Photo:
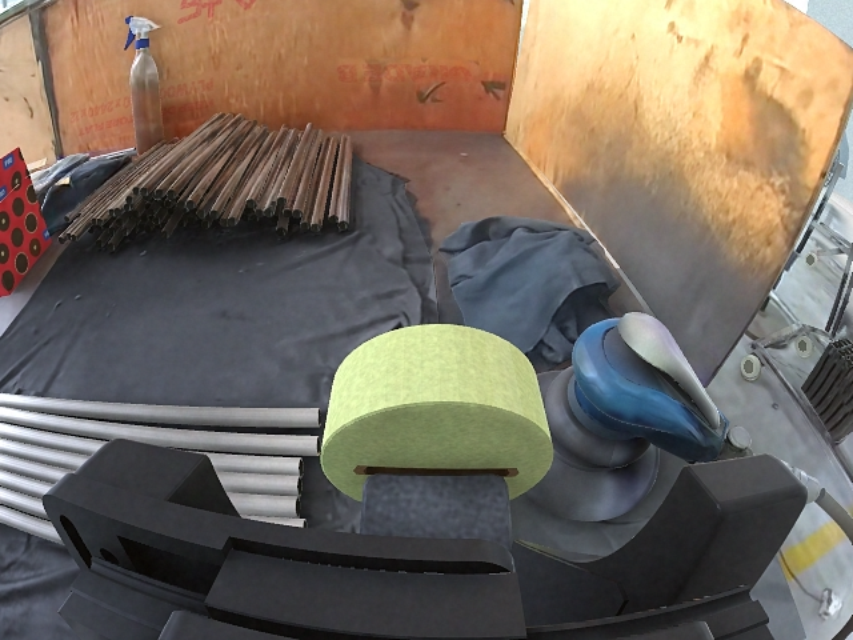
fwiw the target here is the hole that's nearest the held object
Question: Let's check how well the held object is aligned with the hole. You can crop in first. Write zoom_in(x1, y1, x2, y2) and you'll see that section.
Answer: zoom_in(360, 380, 600, 620)
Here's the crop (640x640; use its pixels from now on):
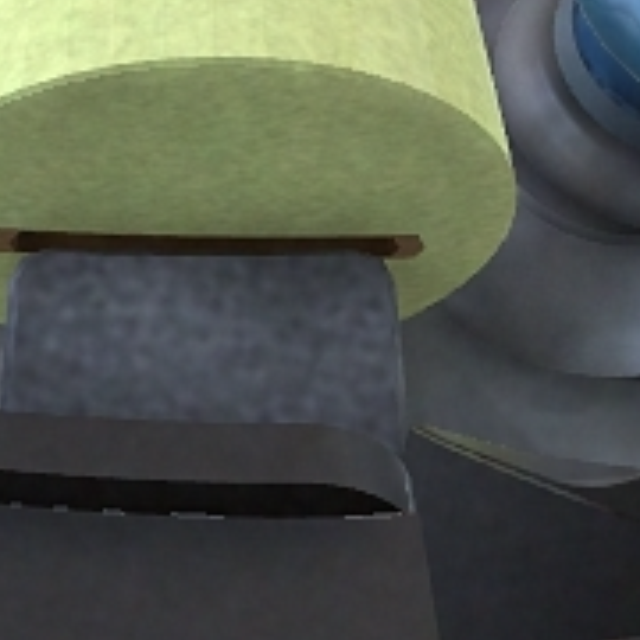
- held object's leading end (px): (203, 250)
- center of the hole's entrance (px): (207, 247)
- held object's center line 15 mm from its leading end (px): (203, 341)
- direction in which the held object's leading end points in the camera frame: [0.00, -0.74, 0.67]
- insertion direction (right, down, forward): [-0.01, -0.66, 0.75]
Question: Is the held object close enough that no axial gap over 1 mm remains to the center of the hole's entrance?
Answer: yes
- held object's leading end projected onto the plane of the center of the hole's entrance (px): (203, 248)
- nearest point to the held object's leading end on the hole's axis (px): (207, 250)
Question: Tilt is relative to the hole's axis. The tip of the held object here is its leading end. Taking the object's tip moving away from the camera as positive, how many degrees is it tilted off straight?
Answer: -6.8°
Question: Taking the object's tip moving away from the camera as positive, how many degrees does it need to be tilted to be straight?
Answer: 6.8°
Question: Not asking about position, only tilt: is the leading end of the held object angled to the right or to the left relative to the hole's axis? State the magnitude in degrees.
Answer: 0.9 degrees right
